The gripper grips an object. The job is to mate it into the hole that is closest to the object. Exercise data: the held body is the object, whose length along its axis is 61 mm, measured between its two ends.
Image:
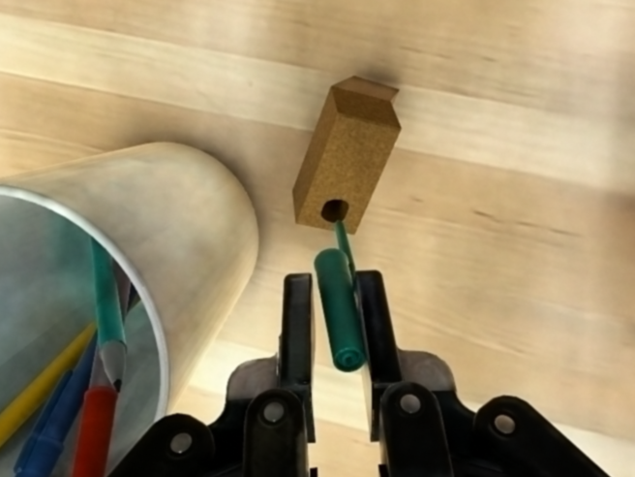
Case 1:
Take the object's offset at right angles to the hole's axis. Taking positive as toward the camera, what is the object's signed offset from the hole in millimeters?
+3.8 mm
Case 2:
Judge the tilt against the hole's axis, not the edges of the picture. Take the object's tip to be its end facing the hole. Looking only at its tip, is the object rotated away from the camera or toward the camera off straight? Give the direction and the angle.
Away from the camera, 7°
